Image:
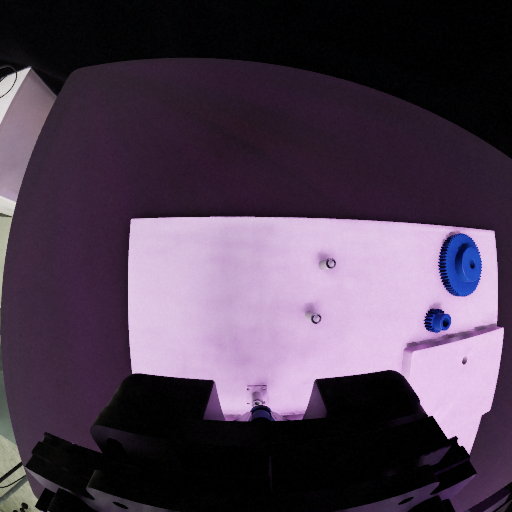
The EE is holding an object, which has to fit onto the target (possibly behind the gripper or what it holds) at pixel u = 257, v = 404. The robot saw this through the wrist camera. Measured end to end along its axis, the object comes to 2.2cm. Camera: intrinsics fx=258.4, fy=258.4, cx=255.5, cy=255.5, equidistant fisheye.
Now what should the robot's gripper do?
Swing the object's back end 4 degrees to the right, pivoting on its leading end. Move the object 1.4 mm to the left and 6.4 mm further from the camera. Then push it straight on.
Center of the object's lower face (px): [260, 413]
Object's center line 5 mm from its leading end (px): [260, 417]
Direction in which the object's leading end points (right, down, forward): [0.01, 0.06, 1.00]
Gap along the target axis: 26.4 mm
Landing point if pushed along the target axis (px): [258, 396]
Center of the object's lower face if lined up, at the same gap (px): [259, 422]
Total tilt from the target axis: 4 degrees
